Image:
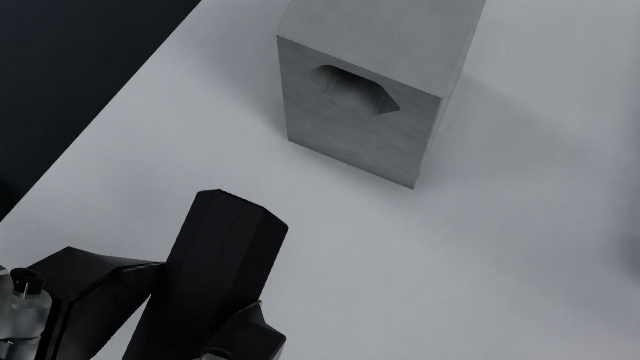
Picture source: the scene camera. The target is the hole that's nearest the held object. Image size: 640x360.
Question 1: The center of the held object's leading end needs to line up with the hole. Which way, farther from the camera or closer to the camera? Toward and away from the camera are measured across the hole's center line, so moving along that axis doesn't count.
closer
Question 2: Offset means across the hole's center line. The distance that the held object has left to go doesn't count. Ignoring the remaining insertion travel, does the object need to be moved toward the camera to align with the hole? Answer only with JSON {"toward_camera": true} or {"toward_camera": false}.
{"toward_camera": true}
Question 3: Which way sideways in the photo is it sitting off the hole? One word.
left
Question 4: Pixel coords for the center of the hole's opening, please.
(352, 90)
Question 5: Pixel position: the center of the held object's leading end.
(244, 207)
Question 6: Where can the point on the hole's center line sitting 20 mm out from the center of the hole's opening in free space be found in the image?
(319, 167)
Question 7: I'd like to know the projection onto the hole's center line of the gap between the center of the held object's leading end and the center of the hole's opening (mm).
35 mm
